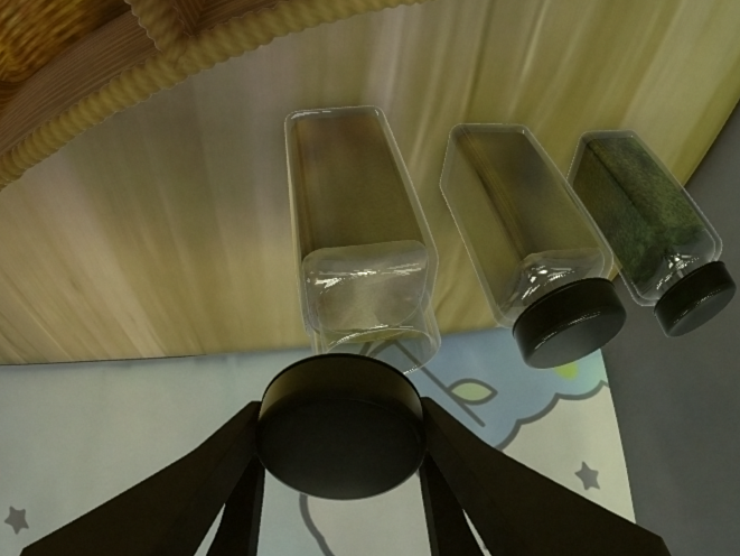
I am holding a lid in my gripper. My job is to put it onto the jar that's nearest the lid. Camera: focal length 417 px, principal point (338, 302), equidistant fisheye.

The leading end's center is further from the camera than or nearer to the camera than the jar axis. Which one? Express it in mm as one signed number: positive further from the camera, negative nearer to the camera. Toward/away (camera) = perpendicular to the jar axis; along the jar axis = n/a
-2.3
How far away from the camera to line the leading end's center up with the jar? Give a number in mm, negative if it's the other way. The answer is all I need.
+2.3
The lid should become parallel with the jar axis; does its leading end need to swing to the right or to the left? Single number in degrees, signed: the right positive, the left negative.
-6.2
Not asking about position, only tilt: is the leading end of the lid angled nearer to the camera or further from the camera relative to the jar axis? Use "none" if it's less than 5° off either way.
further
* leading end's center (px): (341, 417)
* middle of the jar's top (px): (379, 359)
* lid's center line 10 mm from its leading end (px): (340, 445)
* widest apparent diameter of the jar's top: 130 px
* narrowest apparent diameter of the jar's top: 55 px
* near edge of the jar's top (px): (377, 327)
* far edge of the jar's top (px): (380, 383)
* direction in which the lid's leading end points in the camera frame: [0.04, -0.48, 0.87]
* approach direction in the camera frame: [-0.13, -0.82, 0.55]
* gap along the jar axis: 16.1 mm
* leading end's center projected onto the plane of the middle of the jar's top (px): (333, 363)
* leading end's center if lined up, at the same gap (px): (389, 411)
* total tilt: 29.2°
